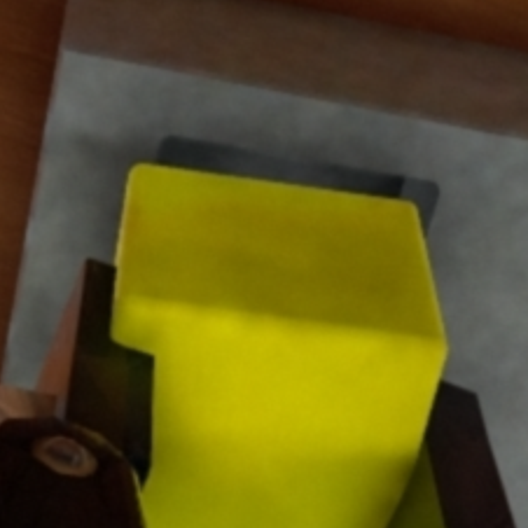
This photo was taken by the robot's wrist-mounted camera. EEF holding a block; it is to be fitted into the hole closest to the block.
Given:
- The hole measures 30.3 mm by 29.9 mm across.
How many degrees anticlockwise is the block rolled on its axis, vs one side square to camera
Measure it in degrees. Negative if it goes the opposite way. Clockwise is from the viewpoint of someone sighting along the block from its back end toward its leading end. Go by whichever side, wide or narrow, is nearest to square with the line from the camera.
-12
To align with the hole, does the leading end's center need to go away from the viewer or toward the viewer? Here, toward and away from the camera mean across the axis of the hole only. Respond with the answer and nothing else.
away
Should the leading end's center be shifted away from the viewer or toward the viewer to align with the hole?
away
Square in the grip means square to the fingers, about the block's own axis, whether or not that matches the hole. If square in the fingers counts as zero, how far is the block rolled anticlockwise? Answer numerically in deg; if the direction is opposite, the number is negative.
11
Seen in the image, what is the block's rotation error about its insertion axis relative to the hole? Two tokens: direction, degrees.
anticlockwise 2
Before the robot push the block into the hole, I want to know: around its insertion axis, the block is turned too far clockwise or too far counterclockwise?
Too far counterclockwise
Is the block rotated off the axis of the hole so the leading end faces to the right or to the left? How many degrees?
1° right
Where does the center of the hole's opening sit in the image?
(269, 285)
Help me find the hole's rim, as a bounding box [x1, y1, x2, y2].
[107, 129, 442, 426]
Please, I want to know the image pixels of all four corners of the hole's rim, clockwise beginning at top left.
(161, 129), (442, 183), (367, 426), (107, 379)
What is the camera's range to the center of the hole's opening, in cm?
19.1 cm
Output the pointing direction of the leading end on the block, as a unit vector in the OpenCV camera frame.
[0.04, -0.53, 0.84]
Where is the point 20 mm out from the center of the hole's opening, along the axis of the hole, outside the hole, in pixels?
(278, 377)
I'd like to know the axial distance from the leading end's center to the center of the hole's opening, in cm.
0.9
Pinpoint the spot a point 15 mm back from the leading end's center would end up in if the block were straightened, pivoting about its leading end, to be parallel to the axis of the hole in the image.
(253, 378)
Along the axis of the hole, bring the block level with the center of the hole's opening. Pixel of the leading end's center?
(246, 267)
